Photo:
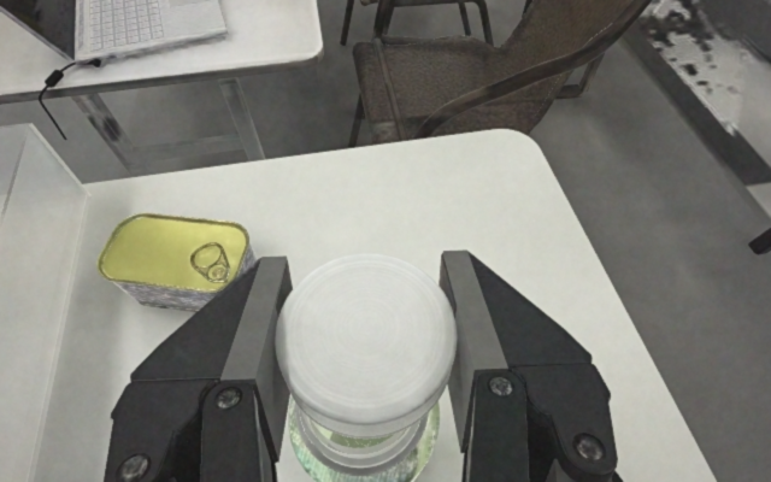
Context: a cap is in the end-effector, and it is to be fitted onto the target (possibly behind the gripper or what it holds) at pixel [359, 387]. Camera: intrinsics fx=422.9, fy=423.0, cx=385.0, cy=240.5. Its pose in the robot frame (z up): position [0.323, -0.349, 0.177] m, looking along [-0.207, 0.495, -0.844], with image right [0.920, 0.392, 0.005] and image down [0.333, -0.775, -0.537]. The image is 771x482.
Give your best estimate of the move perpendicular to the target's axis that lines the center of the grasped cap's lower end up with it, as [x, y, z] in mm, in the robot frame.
[-2.0, -3.2, 0.0]

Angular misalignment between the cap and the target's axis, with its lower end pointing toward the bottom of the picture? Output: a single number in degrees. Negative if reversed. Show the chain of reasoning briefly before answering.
Lower end at (367, 347)
10 mm back along its center line: (366, 329)
If it were straight, that would be at (366, 332)
The difference has a component of 2.6 px toward the top of the picture
At about 4.48 px/mm, that's 2.6 / 4.48 = 0.6 mm
Its top leans asin(0.6 / 10) = 3° that way, so its lower end points toward the bottom of the picture
Answer: 3

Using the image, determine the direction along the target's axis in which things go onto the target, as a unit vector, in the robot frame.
[0.00, 0.00, -1.00]

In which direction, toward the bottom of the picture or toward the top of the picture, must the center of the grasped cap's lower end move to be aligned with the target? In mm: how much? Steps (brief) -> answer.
Lower end at (367, 347), target at (359, 387)
Gap along the axis ≈ 28.5 mm
Pushed straight on, it lands at (370, 379)
Its miss has a component of 7.8 px toward the top of the picture
Scale that way ≈ 3.55 px/mm
Offset = 7.8 / 3.55 = 2.2 mm
Answer: 2.2 mm down

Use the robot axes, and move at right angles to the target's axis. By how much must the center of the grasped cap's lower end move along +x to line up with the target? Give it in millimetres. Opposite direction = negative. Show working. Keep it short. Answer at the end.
Move right ≈ -3.1 mm, along [0.92, 0.39, 0.00]
Move toward the bottom of the picture ≈ 2.2 mm, along [0.39, -0.92, 0.00]
x: -3.1 × 0.92 + 2.2 × 0.39 = -2.0 mm
Answer: -2.0

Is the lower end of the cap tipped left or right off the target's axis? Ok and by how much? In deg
0°
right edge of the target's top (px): (421, 387)
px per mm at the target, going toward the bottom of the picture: 3.6
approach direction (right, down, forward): [0.00, 0.54, 0.84]
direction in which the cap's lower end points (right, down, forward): [-0.01, 0.58, 0.81]
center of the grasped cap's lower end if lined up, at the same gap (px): (354, 357)
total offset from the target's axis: 3.8 mm
